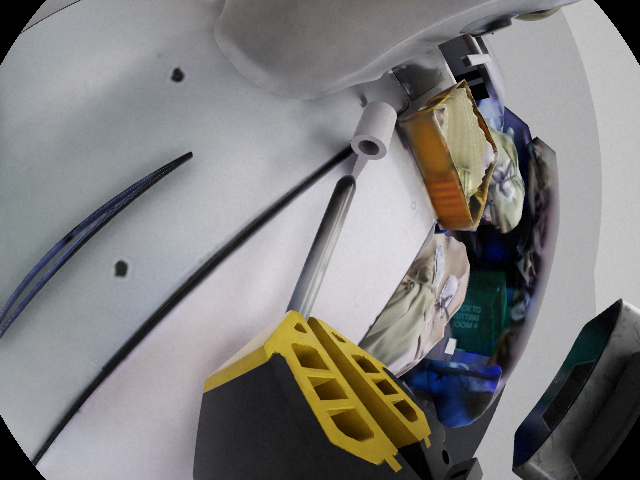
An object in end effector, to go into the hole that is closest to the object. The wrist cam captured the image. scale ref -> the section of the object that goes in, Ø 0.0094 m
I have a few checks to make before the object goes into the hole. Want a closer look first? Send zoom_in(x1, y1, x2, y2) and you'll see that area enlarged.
zoom_in(310, 110, 470, 270)
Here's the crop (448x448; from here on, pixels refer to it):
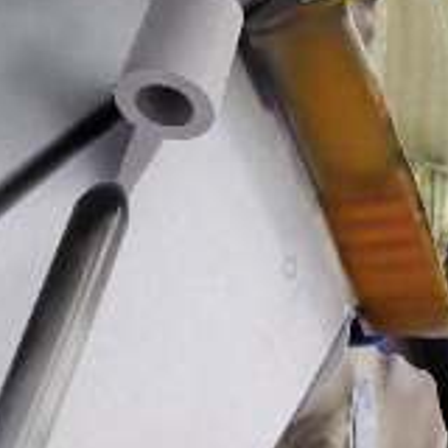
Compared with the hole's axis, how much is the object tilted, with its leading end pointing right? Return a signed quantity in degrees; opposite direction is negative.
0
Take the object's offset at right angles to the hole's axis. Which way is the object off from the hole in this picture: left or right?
left
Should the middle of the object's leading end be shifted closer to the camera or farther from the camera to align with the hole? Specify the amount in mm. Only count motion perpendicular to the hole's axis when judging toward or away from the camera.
3.9 mm farther
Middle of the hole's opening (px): (164, 106)
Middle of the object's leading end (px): (111, 189)
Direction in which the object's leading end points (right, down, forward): [0.35, -0.90, 0.26]
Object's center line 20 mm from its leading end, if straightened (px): (72, 293)
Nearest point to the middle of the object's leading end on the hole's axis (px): (128, 208)
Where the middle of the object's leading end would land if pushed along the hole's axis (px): (149, 86)
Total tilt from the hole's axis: 1 deg
